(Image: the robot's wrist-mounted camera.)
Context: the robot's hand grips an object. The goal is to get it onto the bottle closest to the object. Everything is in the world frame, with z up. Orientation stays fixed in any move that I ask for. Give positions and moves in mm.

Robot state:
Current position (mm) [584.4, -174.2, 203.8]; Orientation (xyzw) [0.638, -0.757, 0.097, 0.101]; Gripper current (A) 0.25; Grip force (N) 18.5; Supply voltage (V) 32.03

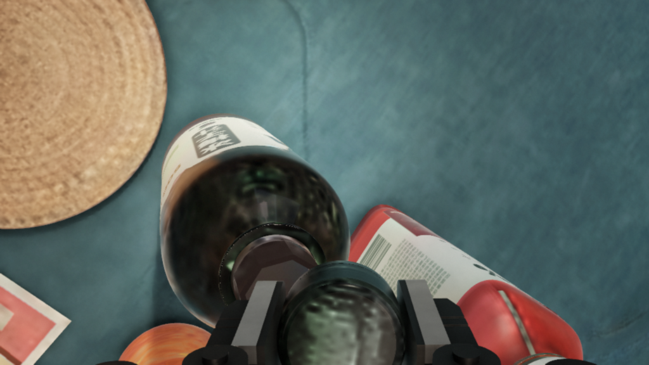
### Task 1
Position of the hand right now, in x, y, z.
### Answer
[584.4, -174.2, 203.8]
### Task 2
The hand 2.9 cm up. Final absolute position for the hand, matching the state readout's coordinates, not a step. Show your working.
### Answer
Now at [584.4, -174.2, 203.8]
Move by [0.0, 0.0, 29.0]
x: 584.4 + 0.0 = 584.4
y: -174.2 + 0.0 = -174.2
z: 203.8 + 29.0 = 232.8
=> [584.4, -174.2, 232.8]
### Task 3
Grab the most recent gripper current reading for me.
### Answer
0.25 A
